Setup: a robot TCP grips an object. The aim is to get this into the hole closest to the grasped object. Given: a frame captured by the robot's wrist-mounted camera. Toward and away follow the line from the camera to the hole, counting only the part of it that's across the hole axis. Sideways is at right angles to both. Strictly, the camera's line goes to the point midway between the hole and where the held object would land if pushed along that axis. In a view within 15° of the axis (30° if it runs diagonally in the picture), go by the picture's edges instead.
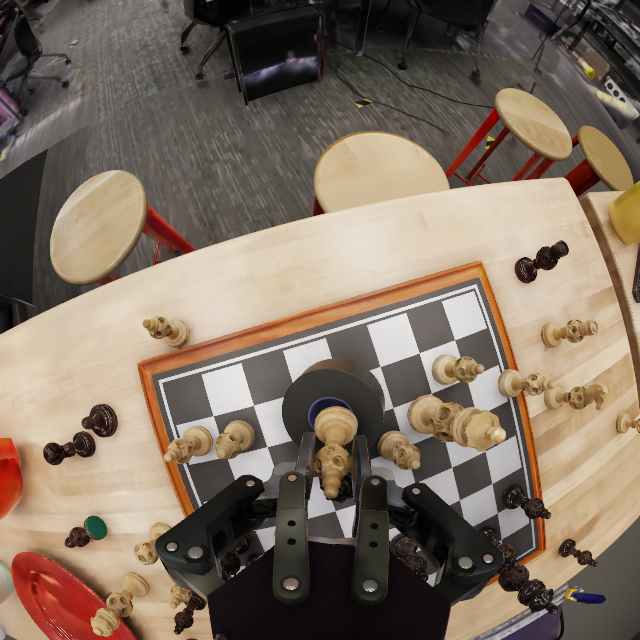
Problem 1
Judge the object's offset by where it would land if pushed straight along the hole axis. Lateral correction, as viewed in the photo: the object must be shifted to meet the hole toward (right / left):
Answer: Left
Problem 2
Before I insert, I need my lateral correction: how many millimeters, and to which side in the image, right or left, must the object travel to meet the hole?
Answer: 4.7 mm, left
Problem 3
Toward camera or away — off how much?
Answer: 2.0 mm toward the camera.
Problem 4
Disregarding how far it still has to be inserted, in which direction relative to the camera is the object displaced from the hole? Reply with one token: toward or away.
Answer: toward
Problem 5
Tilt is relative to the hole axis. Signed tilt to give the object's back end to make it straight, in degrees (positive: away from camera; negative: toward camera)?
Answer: -4°
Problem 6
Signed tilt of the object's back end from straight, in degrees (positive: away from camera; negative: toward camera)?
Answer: +4°
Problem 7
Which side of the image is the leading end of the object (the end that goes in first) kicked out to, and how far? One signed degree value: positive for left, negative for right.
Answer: 11°
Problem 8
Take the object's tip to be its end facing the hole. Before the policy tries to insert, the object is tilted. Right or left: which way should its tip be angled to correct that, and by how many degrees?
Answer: Right, 11 degrees
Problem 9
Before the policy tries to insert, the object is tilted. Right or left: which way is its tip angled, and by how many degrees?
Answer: Left, 11 degrees
